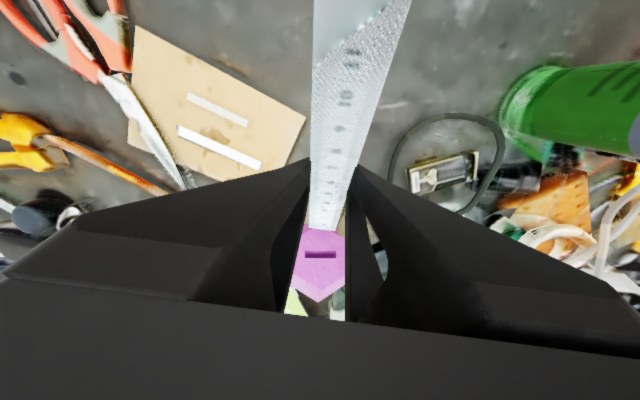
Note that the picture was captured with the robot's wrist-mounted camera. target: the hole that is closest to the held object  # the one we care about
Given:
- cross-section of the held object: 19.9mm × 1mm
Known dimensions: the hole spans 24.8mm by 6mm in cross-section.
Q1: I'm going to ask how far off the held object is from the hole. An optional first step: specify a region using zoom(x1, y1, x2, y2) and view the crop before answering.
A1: zoom(250, 150, 380, 280)
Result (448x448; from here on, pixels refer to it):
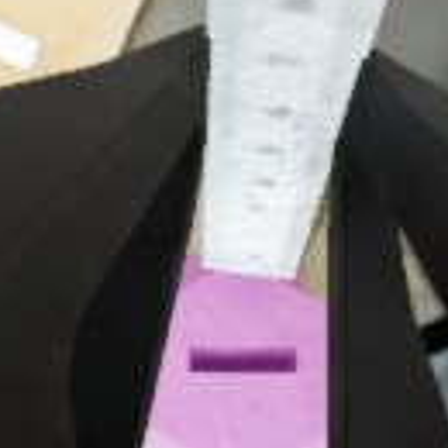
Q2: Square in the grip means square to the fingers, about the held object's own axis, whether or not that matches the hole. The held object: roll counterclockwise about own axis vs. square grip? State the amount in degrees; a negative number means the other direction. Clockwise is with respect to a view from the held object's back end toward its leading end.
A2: 1
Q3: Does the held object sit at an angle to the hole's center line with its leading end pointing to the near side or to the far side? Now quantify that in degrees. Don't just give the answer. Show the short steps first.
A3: Leading end at [246, 272]
50 mm back along its center line: [269, 149]
If it were straight, that would be at [275, 106]
The difference has a component of 40.5 px to the near side
At about 4.8 px/mm, that's 40.5 / 4.8 = 8.4 mm
Its back end leans asin(8.4 / 50) = 10° that way, so its leading end points to the far side
Answer: Far side, 10°
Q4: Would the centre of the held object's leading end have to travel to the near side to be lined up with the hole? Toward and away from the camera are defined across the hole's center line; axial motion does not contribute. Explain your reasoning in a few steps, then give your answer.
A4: Leading end at [246, 272], hole at [242, 360]
Gap along the axis ≈ 22.3 mm
Pushed straight in, it lands at [238, 321]
Its miss has a component of 37.2 px to the far side
Scale that way ≈ 3.98 px/mm
Offset = 37.2 / 3.98 = 9.3 mm
Answer: Yes
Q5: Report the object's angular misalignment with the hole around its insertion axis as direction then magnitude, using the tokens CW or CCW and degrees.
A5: CW 7
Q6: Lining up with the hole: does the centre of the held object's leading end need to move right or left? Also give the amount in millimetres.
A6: Right, 2.7 mm
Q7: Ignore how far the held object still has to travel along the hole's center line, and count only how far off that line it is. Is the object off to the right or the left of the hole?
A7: It's off to the left.
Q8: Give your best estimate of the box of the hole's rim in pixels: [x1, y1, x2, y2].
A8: [188, 347, 297, 373]
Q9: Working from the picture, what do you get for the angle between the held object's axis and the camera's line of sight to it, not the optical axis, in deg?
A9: 21°
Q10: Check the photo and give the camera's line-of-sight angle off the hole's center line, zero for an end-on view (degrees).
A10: 24°
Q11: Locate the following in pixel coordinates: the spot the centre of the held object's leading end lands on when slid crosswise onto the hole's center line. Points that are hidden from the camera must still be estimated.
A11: [252, 314]
